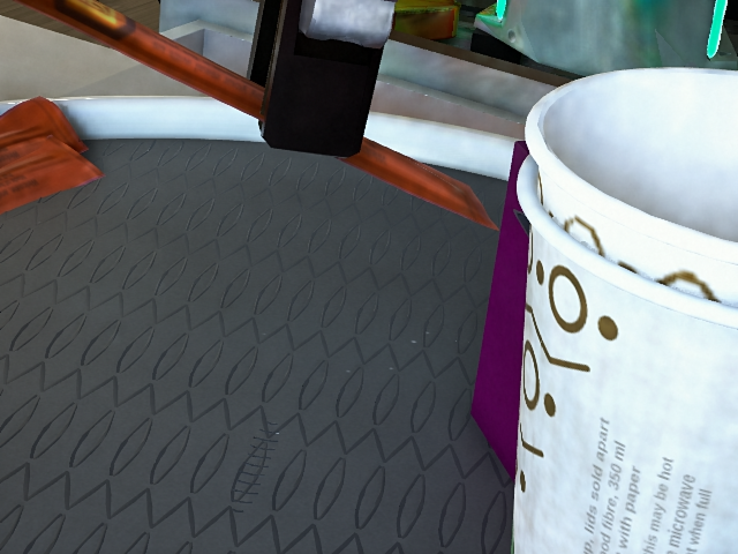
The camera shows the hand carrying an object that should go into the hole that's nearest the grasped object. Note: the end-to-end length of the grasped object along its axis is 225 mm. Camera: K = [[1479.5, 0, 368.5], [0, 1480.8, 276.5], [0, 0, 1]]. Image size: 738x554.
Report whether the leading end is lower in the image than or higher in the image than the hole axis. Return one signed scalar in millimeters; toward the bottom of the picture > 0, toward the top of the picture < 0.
-6.8

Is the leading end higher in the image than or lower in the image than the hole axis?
higher

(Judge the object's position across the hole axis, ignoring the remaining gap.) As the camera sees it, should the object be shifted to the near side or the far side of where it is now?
the far side

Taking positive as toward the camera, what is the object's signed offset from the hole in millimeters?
+5.1 mm

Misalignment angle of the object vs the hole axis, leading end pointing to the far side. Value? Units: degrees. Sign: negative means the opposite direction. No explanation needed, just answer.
6.2

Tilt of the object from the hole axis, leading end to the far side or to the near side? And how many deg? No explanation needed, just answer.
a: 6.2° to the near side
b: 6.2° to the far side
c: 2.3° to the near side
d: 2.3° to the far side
b

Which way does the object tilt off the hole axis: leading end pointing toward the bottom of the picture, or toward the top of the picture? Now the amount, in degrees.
down, 24.9°

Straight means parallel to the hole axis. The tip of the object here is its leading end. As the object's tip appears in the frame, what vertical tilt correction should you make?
Tip tilted up

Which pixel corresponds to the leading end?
(484, 208)

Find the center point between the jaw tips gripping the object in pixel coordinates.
(296, 126)

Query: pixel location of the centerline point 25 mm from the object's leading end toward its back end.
(392, 164)

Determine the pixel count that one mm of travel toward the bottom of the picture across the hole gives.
4.2

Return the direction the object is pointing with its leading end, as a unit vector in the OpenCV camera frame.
[0.84, 0.38, 0.38]

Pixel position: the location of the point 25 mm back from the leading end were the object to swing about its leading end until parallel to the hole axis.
(380, 212)

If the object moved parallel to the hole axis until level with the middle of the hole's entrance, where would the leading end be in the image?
(547, 206)
